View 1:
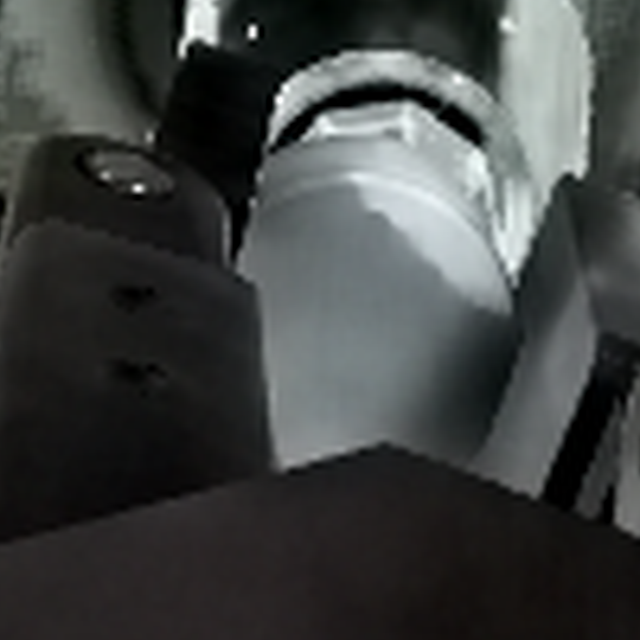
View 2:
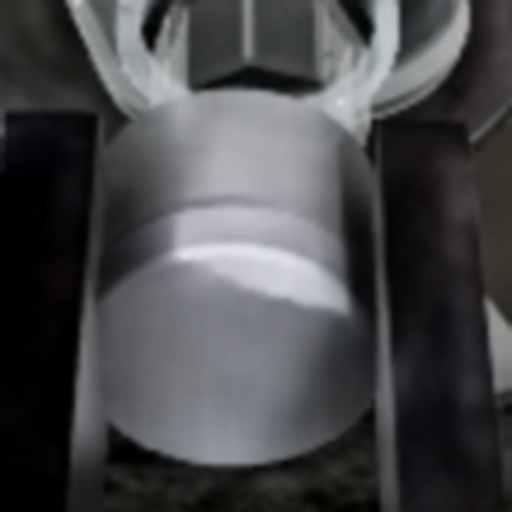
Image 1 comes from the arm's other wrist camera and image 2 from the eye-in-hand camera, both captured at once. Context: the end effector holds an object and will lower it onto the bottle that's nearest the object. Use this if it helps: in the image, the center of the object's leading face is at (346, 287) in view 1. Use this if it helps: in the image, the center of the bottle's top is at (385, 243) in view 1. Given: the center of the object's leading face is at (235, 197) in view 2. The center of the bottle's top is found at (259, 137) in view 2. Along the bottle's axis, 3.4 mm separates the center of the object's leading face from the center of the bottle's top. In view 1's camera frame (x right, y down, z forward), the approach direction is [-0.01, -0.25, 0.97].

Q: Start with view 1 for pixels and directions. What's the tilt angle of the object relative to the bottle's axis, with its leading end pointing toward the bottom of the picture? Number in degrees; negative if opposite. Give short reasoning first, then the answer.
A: Leading end at (346, 287)
10 mm back along its center line: (348, 318)
If it were straight, that would be at (347, 324)
The difference has a component of 5.7 px toward the top of the picture
At about 13.72 px/mm, that's 5.7 / 13.72 = 0.4 mm
Its back end leans asin(0.4 / 10) = 2° that way, so its leading end points toward the bottom of the picture
Answer: +2
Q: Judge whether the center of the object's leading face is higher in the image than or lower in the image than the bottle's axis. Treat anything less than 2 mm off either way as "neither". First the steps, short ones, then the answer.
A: Leading end at (346, 287), bottle at (385, 243)
Gap along the axis ≈ 3.4 mm
Pushed straight on, it lands at (345, 275)
Its miss has a component of 32.1 px toward the bottom of the picture
Scale that way ≈ 12.91 px/mm
Offset = 32.1 / 12.91 = 2.5 mm
Answer: Lower
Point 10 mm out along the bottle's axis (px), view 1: (389, 277)
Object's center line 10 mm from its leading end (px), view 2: (233, 283)
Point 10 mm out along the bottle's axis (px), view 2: (260, 225)
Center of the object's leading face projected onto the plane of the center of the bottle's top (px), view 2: (235, 168)
